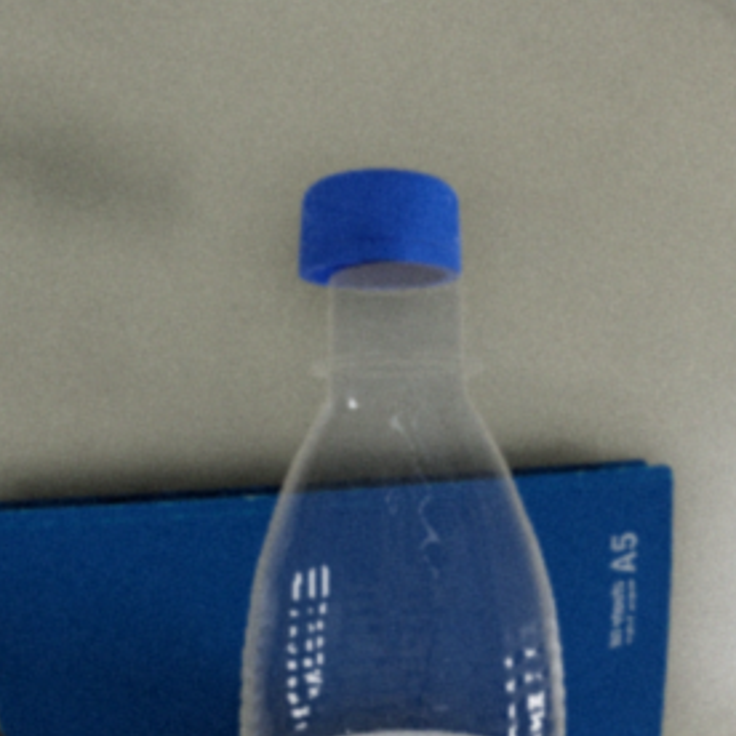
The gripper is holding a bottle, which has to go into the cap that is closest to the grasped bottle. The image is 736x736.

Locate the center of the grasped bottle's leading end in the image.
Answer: [395, 280]

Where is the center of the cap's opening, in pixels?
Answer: [380, 275]

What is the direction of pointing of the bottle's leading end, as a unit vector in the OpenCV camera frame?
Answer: [-0.02, -1.00, 0.03]

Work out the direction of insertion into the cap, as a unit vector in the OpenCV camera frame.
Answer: [0.00, -1.00, -0.05]

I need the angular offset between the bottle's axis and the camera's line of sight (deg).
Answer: 75

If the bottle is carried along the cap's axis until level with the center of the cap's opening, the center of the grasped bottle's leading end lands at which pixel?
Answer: [395, 272]

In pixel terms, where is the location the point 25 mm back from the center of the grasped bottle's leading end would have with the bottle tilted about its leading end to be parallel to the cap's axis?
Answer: [396, 412]

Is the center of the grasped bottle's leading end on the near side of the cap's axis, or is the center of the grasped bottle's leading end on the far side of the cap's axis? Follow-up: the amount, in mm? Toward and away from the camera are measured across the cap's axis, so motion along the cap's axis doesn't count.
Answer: Unclear from this view: somewhere between 8.0 mm to the near side and 4.0 mm to the far side. I'd look again from closer, or from another side.

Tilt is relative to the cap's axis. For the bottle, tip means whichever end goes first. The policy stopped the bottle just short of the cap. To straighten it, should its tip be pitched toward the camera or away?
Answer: Its tip should be pitched toward the camera.

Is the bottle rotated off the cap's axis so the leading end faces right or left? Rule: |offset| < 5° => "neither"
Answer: neither
